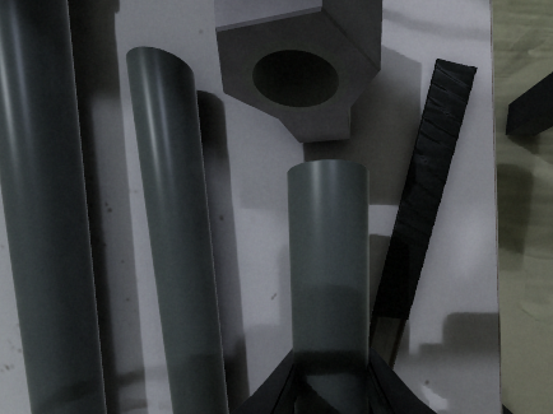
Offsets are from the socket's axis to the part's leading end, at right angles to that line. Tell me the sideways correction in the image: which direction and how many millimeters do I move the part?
Left, 10.1 mm
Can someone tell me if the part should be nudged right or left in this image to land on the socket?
It should be nudged left.
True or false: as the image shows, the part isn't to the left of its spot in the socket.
True
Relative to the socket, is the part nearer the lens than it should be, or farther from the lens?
Nearer
